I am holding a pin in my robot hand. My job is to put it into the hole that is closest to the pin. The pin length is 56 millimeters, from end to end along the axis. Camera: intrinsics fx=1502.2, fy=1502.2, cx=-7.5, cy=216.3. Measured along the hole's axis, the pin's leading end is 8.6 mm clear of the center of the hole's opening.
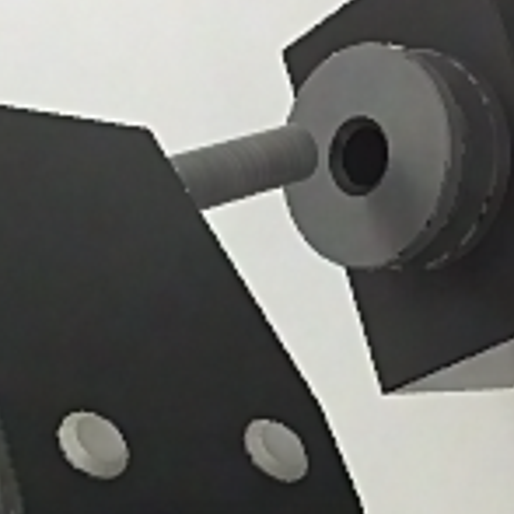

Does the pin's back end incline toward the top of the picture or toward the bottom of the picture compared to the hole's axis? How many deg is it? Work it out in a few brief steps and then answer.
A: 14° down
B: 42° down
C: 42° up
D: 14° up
Leading end at (301, 150)
10 mm back along its center line: (234, 169)
If it were straight, that would be at (227, 145)
The difference has a component of 24.1 px toward the bottom of the picture
At about 10.13 px/mm, that's 24.1 / 10.13 = 2.4 mm
Its back end leans asin(2.4 / 10) = 14° that way, so its leading end points toward the top of the picture
Answer: A

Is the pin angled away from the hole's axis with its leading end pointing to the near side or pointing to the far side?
far side

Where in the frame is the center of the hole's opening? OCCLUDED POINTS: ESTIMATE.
(358, 156)

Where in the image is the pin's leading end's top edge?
(299, 122)

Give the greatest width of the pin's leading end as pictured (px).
58 px

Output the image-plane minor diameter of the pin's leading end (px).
44 px

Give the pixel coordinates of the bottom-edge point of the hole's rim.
(355, 190)

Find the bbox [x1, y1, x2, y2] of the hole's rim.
[333, 122, 384, 190]

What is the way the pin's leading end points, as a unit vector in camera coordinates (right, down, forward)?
[0.78, -0.21, 0.59]

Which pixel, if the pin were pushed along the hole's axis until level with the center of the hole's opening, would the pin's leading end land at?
(360, 155)
